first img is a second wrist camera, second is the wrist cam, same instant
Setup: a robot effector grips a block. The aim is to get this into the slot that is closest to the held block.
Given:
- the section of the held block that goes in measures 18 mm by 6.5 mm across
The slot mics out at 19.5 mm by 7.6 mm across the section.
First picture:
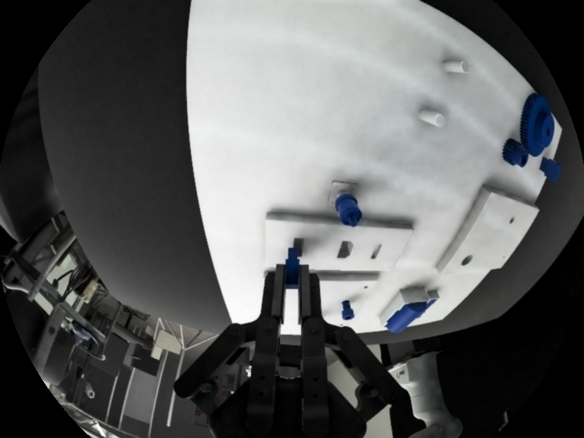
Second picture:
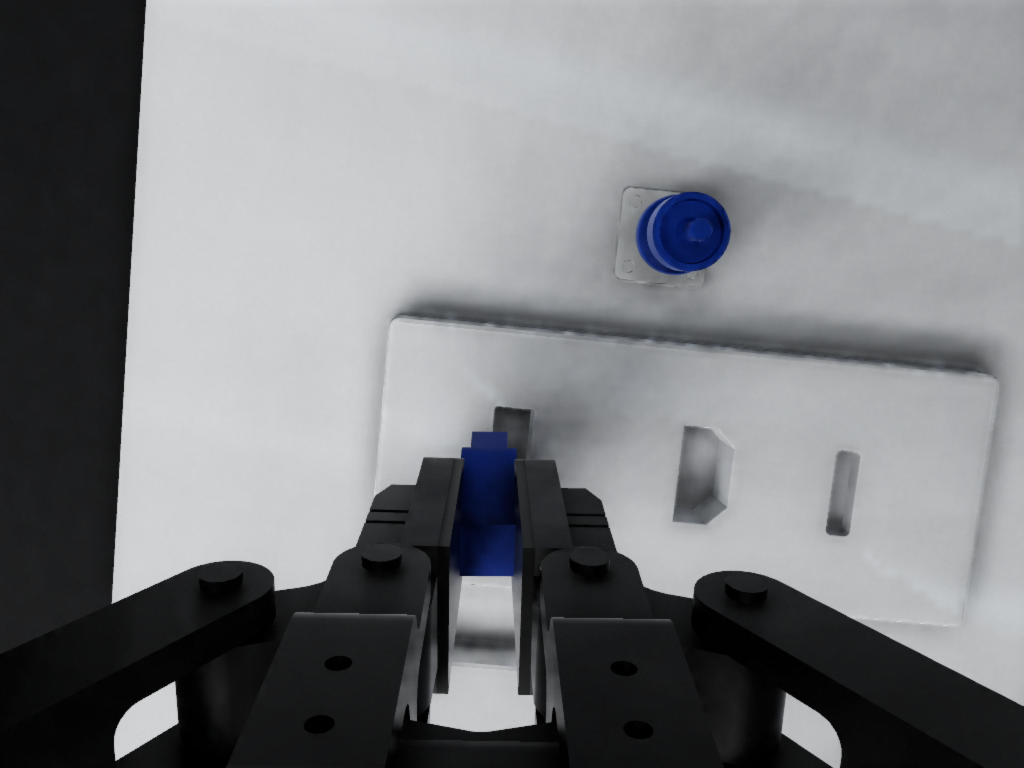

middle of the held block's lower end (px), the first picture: (293, 253)
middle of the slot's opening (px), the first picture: (298, 247)
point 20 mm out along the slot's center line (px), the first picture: (298, 268)
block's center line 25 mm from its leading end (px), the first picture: (292, 285)
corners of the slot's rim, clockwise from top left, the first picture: (294, 237), (304, 238), (301, 256), (292, 256)
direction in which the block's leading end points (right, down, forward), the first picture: [0.03, -0.78, 0.62]
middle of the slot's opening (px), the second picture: (509, 459)
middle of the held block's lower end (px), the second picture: (489, 476)
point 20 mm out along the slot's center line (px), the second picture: (513, 482)
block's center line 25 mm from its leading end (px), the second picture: (487, 547)
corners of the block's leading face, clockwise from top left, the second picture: (471, 431), (507, 431), (506, 519), (471, 518)
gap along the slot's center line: 4 mm
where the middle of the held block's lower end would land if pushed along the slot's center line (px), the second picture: (489, 471)
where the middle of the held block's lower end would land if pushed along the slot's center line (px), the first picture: (293, 250)
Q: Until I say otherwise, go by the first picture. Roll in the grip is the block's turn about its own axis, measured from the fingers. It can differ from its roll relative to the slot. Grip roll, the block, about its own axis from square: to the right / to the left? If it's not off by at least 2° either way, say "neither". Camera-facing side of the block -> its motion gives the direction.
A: neither
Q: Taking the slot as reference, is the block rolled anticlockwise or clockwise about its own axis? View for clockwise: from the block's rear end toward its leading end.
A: anticlockwise
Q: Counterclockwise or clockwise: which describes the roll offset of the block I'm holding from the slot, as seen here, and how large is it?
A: Counterclockwise, 5°.
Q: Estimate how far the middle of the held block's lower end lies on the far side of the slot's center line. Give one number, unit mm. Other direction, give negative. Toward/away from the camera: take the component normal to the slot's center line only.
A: 2
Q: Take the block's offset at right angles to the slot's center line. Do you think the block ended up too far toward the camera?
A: No
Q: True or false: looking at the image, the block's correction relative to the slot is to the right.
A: True
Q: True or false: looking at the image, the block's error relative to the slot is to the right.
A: False
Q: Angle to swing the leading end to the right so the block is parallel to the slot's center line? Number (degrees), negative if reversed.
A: -1
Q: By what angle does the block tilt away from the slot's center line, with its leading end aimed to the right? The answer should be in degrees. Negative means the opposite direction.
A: 1
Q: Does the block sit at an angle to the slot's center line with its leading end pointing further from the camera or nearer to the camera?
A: nearer
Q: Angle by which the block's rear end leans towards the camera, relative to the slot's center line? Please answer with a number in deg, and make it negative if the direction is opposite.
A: -15
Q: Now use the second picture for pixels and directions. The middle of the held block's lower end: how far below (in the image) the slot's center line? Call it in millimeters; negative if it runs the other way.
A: 2
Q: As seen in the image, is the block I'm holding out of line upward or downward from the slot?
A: downward
